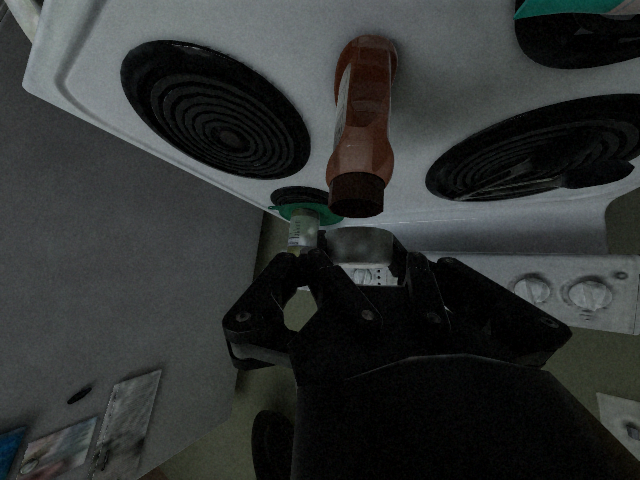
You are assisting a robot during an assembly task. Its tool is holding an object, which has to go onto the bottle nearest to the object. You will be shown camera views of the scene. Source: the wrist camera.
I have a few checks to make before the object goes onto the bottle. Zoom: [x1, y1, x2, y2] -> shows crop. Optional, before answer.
[310, 170, 450, 310]
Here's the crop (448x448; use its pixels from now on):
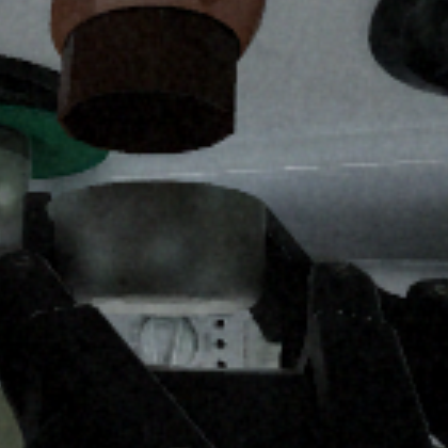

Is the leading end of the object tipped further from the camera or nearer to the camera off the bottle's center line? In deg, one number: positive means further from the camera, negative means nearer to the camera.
0.9

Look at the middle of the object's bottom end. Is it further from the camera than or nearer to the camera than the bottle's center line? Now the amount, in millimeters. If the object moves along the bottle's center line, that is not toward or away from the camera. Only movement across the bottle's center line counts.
Unclear from this view: probably between 9 mm nearer and 2 mm further. I'd look again from closer, or from another side.

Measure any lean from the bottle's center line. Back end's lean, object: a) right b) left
a

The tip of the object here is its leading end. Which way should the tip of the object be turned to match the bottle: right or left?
Right

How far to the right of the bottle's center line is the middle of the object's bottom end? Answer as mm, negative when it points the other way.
3

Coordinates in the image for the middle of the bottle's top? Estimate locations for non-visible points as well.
(144,126)

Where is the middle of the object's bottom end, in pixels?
(151,211)

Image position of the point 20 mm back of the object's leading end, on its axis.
(151,290)

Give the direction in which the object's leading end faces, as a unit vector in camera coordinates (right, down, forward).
[0.05, -0.97, 0.23]

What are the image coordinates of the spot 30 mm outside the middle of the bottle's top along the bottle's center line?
(137,234)

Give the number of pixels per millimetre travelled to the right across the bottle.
3.7

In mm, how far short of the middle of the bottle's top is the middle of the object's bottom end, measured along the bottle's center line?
25 mm

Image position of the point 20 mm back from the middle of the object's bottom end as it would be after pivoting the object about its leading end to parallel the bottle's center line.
(146,290)

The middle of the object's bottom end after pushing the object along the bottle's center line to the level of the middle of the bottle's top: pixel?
(157,120)
